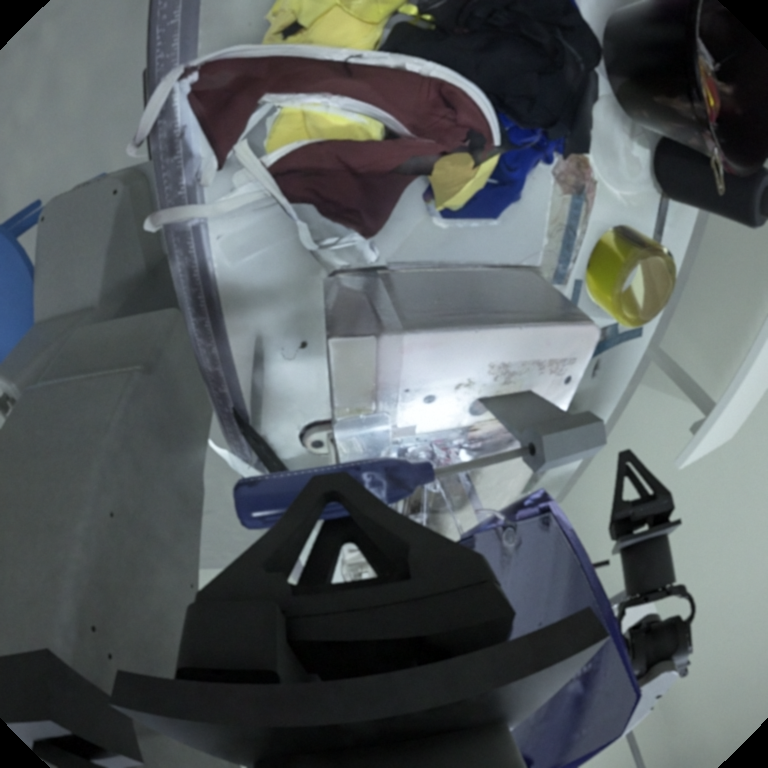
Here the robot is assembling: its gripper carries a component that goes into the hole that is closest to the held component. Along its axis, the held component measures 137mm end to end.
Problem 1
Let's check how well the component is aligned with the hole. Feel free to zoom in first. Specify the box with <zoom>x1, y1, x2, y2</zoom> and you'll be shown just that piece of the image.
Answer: <zoom>460, 400, 560, 500</zoom>
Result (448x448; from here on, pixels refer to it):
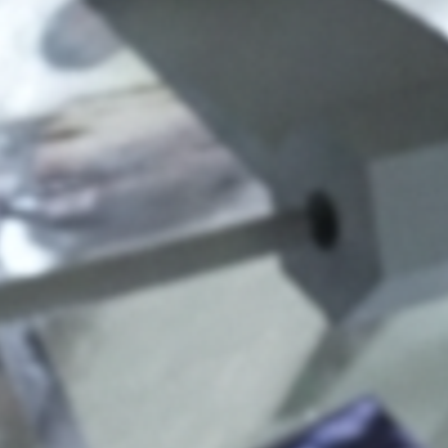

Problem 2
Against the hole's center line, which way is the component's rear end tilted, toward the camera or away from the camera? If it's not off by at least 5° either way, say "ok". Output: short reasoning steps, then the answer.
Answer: If it were straight, the component would be seen about 58° from end-on
It's seen about 56° from end-on
Its rear end leans 58 - 56 = 2° toward the camera, so its leading end points away from the camera
=> ok

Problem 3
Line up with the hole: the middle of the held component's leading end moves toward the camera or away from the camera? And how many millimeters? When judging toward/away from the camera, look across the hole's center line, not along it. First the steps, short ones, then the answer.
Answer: Leading end at [300, 226], hole at [321, 220]
Gap along the axis ≈ 1.4 mm
Pushed straight in, it lands at [311, 223]
Its miss has a component of 11.2 px away from the camera
Scale that way ≈ 4.73 px/mm
Offset = 11.2 / 4.73 = 2.4 mm
=> Toward, 2.4 mm

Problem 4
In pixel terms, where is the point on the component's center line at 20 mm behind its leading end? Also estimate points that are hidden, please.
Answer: [151, 267]

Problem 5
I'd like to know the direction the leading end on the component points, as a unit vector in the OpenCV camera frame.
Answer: [0.96, -0.14, 0.23]
